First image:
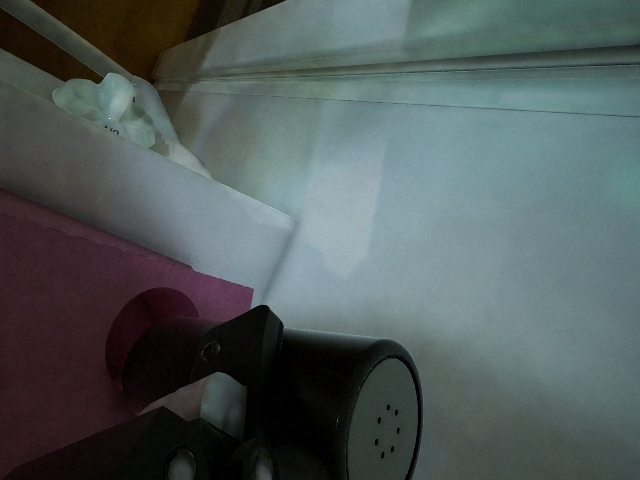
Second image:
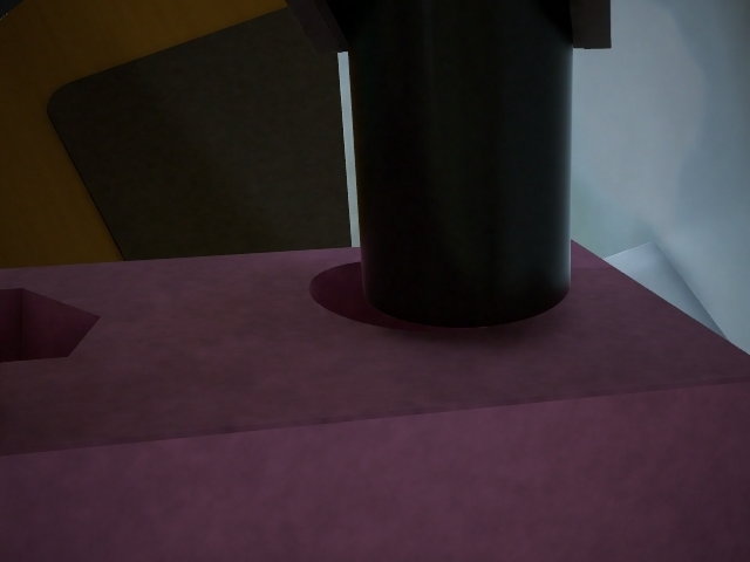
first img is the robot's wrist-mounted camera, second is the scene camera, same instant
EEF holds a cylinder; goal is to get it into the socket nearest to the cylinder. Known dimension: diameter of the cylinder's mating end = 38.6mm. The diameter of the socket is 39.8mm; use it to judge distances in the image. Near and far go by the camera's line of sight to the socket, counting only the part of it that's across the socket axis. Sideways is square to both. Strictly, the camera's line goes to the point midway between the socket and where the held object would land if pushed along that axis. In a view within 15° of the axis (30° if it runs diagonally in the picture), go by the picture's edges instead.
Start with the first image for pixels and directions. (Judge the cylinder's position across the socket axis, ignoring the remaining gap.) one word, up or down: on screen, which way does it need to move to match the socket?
up

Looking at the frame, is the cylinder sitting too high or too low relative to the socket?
Too low

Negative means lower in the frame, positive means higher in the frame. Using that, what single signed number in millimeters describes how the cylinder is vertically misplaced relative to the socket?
-8.0 mm

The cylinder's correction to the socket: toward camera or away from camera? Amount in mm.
Toward camera, 6.9 mm.

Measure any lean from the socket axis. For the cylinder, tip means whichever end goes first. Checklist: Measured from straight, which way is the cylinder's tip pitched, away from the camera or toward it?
The tip is pitched 7° away from the camera.

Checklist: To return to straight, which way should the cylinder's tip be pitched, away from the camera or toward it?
The tip should be pitched 7° toward the camera.

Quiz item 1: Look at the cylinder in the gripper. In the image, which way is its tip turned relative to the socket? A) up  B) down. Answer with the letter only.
A
